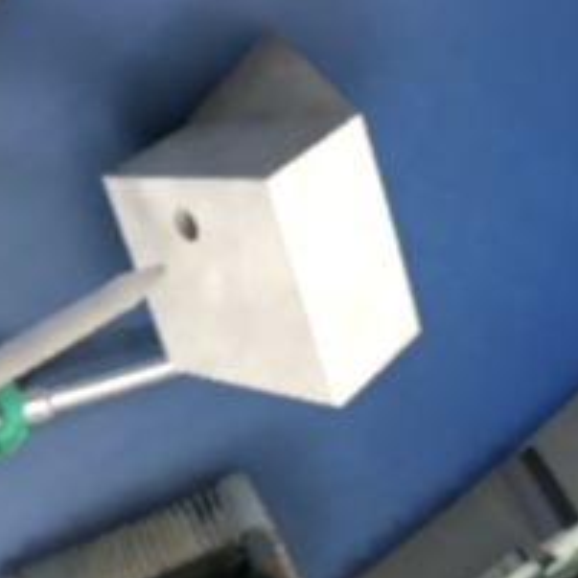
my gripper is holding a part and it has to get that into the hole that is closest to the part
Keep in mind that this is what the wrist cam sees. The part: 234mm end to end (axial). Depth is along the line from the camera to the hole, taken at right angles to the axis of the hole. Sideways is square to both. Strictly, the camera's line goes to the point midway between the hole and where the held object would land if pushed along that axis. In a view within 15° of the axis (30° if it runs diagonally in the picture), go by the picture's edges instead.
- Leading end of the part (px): (164, 267)
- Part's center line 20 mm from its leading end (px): (92, 311)
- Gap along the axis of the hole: 3 mm
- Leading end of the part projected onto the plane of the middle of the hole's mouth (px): (175, 260)

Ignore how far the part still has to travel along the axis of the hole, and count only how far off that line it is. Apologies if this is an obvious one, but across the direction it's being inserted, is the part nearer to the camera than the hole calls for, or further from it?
further

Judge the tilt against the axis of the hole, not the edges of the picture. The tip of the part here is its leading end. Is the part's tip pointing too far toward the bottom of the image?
Yes

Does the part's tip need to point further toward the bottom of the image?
No

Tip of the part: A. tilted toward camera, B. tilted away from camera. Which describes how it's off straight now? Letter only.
B
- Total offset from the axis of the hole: 11 mm
